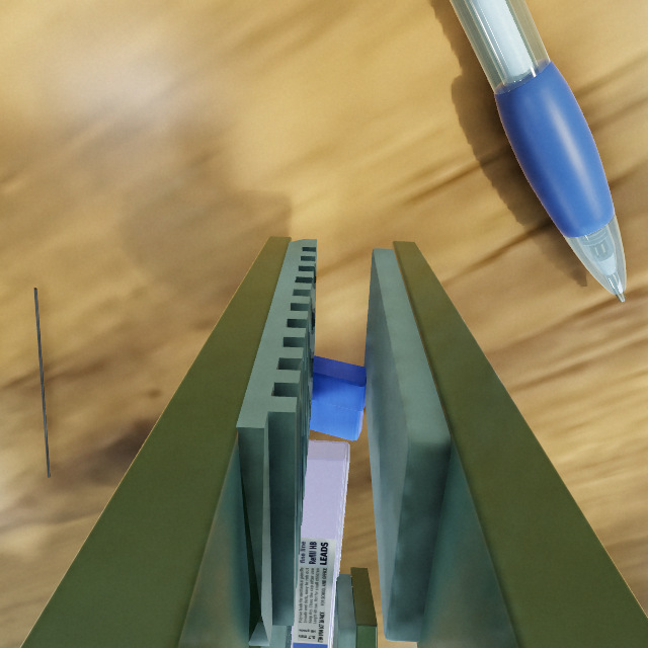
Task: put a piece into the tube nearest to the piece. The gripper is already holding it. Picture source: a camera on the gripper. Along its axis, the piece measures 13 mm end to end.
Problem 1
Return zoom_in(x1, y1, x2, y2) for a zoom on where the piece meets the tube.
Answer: zoom_in(260, 350, 400, 490)
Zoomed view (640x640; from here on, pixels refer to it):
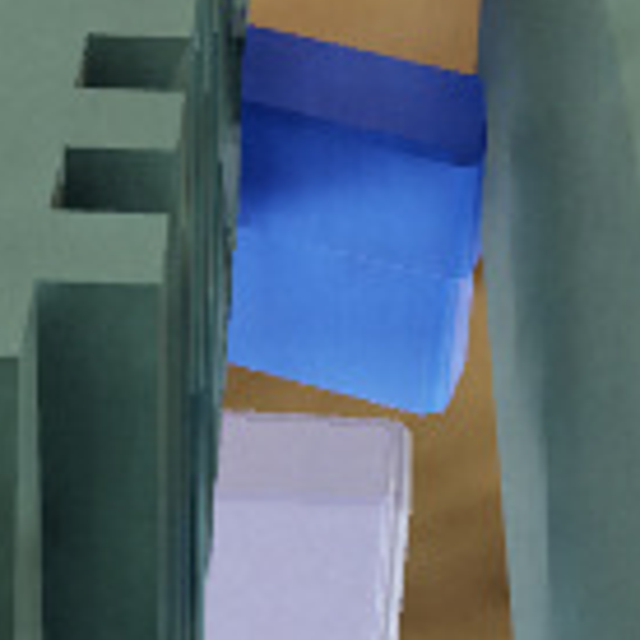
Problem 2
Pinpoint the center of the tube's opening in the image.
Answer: [271, 457]
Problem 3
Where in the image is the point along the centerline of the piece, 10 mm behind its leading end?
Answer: [343, 146]
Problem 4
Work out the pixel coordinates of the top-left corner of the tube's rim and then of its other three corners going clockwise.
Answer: [151, 414], [395, 427], [395, 500], [142, 487]
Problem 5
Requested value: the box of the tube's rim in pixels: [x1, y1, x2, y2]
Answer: [142, 414, 395, 500]
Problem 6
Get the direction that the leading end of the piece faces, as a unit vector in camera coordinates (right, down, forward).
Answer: [-0.03, 0.84, 0.54]
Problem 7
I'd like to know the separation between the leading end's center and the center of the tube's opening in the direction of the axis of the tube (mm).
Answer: 6 mm
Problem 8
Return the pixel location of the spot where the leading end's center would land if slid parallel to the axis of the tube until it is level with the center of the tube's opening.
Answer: [327, 469]
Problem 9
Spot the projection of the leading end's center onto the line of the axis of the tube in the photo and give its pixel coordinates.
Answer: [275, 347]
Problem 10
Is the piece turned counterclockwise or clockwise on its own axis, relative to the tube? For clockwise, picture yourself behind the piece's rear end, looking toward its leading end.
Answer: Clockwise
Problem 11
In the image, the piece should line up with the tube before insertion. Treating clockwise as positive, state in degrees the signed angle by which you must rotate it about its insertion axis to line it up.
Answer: -17°
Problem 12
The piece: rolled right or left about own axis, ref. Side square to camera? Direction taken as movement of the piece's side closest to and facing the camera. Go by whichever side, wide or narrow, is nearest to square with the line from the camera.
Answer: Left
